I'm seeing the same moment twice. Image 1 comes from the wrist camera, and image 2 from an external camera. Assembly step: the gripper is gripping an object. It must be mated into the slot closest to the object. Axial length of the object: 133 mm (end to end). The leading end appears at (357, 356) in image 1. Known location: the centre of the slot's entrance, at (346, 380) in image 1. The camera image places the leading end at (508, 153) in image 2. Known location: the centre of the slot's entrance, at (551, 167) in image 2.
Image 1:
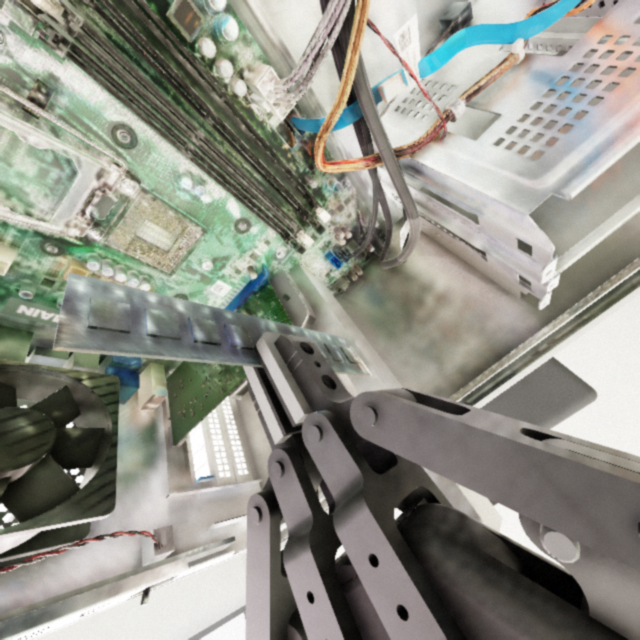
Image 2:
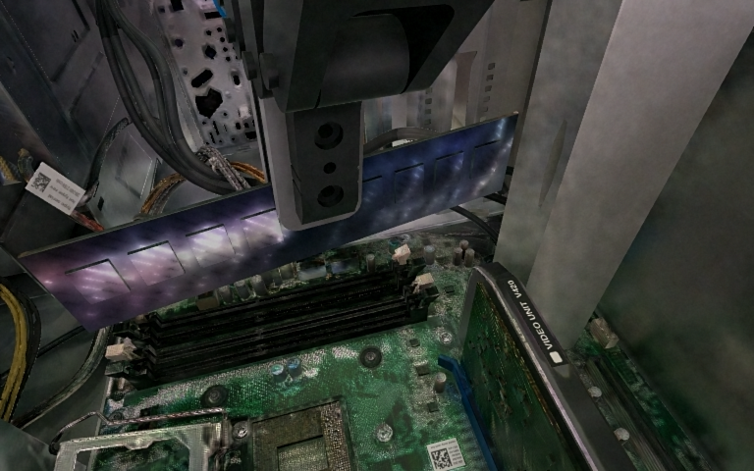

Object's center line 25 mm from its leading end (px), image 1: (331, 351)
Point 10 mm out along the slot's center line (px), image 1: (338, 377)
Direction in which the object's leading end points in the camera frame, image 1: [0.68, 0.19, 0.71]
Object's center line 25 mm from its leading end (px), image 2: (442, 174)
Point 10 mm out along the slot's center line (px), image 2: (520, 173)
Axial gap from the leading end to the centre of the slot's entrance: 5 mm
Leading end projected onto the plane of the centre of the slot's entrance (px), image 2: (522, 151)
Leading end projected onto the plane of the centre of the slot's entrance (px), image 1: (361, 358)
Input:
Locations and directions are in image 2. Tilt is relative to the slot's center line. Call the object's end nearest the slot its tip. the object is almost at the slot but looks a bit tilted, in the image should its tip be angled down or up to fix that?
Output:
its tip should be angled down.
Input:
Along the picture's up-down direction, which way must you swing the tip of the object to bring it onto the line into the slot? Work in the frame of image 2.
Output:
Downward
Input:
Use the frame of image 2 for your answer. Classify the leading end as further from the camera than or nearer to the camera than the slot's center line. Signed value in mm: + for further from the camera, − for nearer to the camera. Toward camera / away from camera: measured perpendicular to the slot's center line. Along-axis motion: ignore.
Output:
15
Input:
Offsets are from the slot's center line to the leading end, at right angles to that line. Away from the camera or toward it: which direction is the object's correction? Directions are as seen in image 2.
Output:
Toward the camera.
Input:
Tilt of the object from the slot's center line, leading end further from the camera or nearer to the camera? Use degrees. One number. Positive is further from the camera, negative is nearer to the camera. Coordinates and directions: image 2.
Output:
9
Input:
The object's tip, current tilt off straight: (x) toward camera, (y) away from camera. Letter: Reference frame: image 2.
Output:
y
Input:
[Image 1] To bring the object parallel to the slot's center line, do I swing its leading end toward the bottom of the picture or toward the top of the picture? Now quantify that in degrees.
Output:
10° down
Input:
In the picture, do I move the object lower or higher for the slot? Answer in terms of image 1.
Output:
Move it lower in the picture.
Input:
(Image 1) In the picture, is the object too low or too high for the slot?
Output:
It's too high in the picture.
